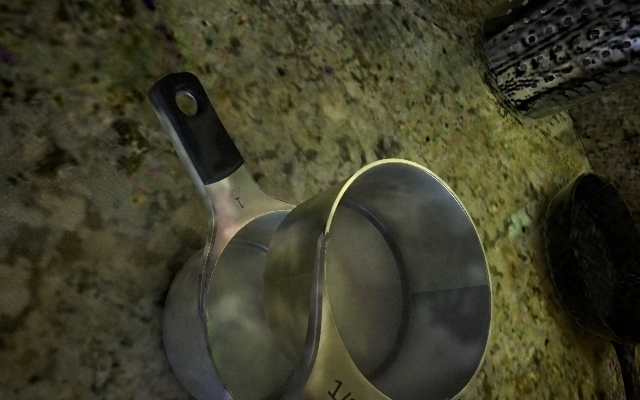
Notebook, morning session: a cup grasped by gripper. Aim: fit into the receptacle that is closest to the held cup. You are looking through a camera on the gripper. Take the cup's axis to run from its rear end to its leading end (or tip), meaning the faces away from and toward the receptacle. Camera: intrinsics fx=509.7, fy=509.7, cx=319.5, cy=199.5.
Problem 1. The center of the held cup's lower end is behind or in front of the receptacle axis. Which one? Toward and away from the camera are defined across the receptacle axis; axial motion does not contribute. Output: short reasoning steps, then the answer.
Leading end at (340, 289), receptacle at (302, 312)
Gap along the axis ≈ 35.8 mm
Pushed straight in, it lands at (279, 301)
Its miss has a component of 20.8 px toward the viewer
Scale that way ≈ 2.04 px/mm
Offset = 20.8 / 2.04 = 10.2 mm
Answer: in front
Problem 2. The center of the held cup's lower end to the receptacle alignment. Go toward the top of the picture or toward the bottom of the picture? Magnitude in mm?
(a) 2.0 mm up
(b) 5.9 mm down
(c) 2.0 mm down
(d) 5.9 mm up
b
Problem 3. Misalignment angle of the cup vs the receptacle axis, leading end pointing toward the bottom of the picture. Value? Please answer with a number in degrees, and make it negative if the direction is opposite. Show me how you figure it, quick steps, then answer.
Leading end at (340, 289)
30 mm back along its center line: (407, 279)
If it were straight, that would be at (408, 277)
The difference has a component of 2.0 px toward the bottom of the picture
At about 3.46 px/mm, that's 2.0 / 3.46 = 0.6 mm
Its rear end leans asin(0.6 / 30) = 1° that way, so its leading end points toward the top of the picture
Answer: -1
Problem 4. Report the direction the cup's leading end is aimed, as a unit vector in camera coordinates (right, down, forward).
[-0.62, 0.23, 0.75]
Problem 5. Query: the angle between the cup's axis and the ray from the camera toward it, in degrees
41 deg
